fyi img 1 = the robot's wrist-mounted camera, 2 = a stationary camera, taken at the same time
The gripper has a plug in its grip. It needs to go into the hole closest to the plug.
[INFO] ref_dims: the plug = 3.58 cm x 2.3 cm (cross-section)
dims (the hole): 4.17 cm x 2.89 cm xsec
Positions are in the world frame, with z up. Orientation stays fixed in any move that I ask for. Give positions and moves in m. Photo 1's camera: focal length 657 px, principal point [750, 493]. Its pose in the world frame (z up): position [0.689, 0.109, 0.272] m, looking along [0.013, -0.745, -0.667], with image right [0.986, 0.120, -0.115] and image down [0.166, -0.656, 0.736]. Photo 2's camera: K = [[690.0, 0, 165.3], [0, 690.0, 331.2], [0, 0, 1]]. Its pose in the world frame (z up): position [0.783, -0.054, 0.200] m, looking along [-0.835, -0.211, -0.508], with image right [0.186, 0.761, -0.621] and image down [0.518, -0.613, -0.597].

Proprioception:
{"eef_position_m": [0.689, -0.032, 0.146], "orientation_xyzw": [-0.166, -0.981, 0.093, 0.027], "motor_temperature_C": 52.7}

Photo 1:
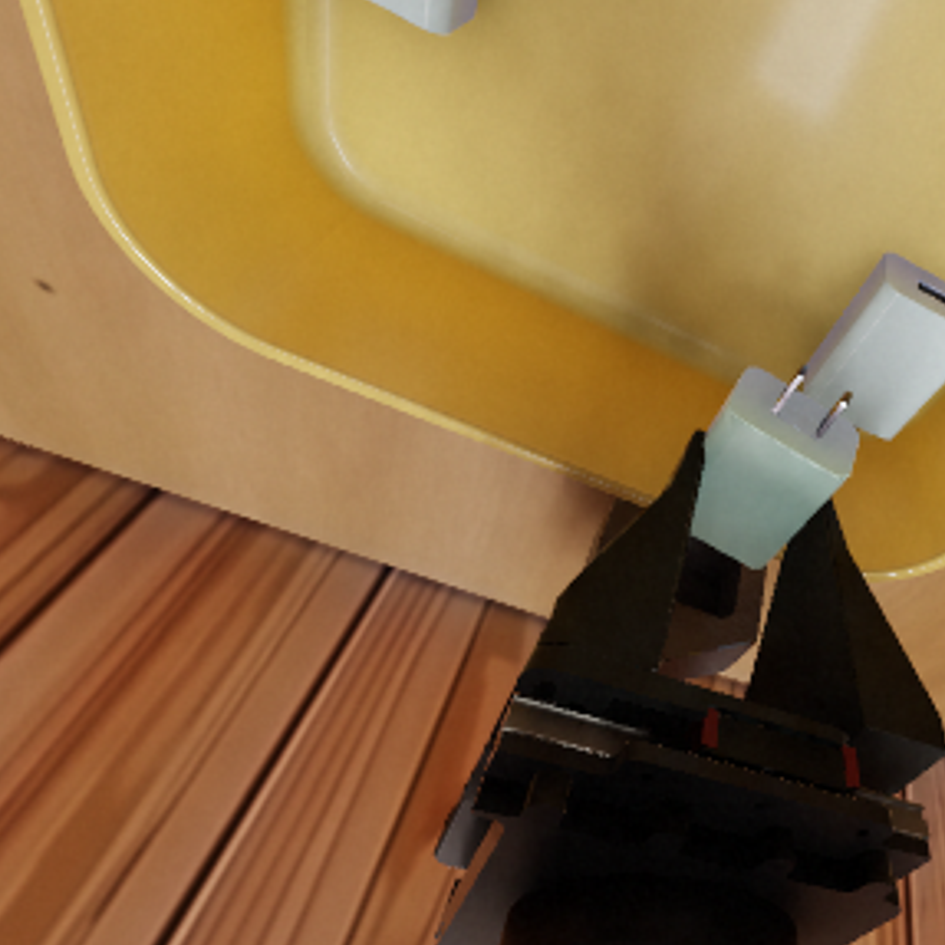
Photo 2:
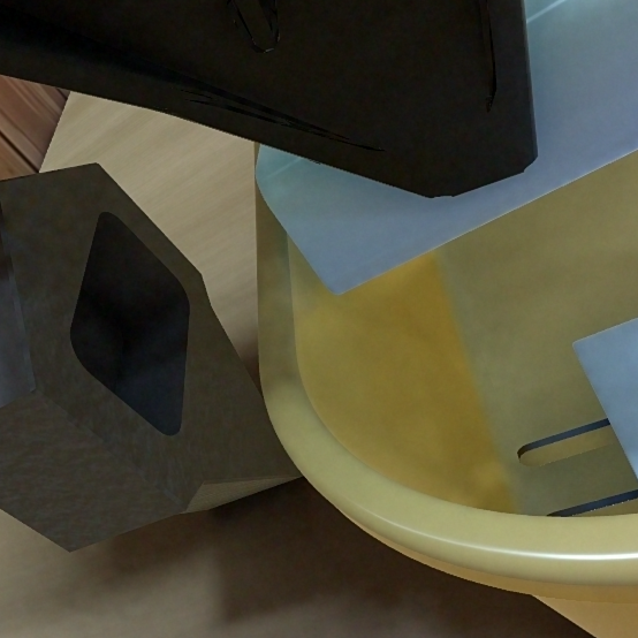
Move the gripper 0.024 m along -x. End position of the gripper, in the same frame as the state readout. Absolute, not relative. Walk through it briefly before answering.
Now at [0.689, -0.032, 0.146]
Move by [-0.024, 0.000, 0.000]
x: 0.689 - 0.024 = 0.665
y: -0.032 + 0.000 = -0.032
z: 0.146 + 0.000 = 0.146
Final answer: [0.665, -0.032, 0.146]
